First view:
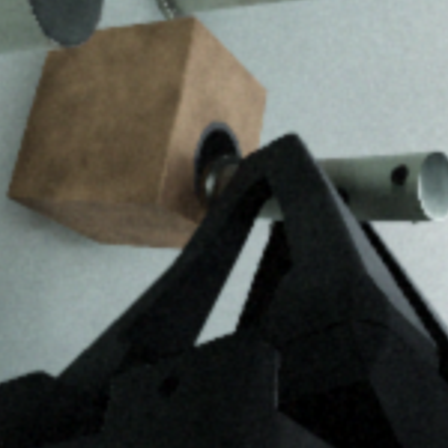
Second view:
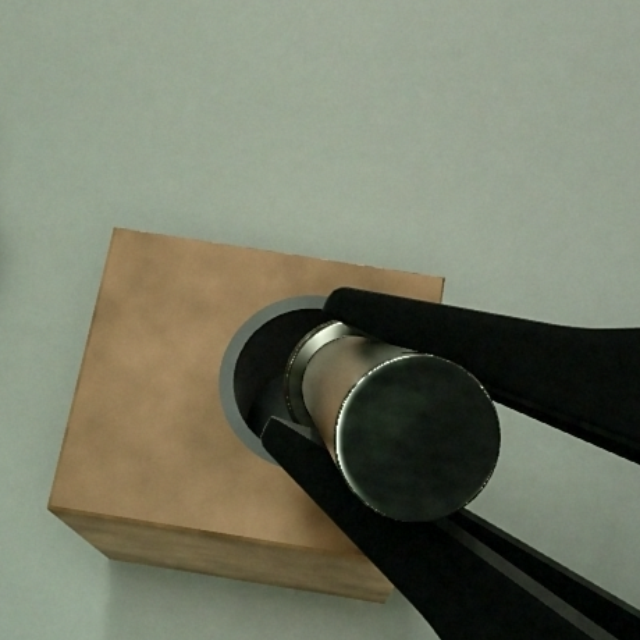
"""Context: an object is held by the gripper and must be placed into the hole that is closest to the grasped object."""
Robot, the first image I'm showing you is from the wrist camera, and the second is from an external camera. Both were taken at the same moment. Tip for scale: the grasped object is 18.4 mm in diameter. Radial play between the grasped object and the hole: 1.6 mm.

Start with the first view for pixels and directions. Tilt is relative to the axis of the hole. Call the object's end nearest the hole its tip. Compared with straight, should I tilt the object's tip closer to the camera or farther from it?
Closer to the camera.
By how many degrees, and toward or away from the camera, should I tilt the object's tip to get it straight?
21 degrees, toward the camera.
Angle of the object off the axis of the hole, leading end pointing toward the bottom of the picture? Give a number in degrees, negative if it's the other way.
1
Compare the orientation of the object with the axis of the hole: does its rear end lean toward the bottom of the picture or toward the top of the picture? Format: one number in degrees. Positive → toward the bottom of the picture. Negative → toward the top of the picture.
-1
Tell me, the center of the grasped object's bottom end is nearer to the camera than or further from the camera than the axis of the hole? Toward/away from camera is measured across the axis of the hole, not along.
Nearer
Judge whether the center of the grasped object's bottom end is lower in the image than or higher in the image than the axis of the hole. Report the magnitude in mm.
5.0 mm lower
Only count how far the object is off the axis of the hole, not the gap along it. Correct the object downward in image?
No
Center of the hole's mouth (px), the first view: [219, 171]
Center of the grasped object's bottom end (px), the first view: [226, 191]
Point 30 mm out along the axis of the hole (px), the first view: [330, 169]
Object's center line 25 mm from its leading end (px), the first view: [298, 190]
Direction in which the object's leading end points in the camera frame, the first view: [-0.61, 0.15, 0.78]
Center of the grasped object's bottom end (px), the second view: [351, 385]
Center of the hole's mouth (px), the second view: [311, 381]
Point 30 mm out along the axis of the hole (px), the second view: [309, 304]
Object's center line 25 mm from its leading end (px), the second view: [370, 400]
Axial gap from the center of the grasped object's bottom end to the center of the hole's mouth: 3.5 mm
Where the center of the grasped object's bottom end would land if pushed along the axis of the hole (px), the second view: [350, 393]
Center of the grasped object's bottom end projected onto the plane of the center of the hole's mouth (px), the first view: [214, 191]
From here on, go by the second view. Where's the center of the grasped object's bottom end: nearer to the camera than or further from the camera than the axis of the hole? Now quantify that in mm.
1.5 mm nearer
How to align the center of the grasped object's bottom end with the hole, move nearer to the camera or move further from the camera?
Further
